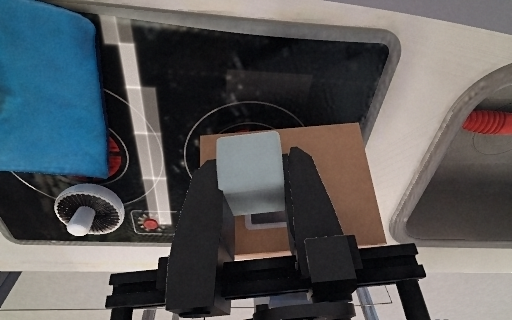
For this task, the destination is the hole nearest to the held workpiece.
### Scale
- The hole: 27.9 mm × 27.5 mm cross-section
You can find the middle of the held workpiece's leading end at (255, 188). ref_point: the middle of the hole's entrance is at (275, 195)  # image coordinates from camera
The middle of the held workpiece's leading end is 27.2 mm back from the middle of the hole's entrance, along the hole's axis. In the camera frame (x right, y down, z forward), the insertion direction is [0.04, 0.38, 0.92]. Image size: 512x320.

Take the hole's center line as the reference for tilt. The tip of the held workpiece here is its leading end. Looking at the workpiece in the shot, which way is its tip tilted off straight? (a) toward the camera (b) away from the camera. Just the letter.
a

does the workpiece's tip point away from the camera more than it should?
no

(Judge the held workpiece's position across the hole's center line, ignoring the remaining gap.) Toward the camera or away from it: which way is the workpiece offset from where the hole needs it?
Toward

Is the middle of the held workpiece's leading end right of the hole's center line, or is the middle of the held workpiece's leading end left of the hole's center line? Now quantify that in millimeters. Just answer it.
Left, 9 mm

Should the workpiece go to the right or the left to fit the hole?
It should go to the right.

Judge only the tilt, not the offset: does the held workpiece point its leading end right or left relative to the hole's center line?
Right
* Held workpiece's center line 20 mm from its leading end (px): (250, 165)
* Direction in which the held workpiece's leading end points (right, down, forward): [0.10, 0.51, 0.86]
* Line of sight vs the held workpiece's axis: 26°
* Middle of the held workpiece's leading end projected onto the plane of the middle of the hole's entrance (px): (257, 204)
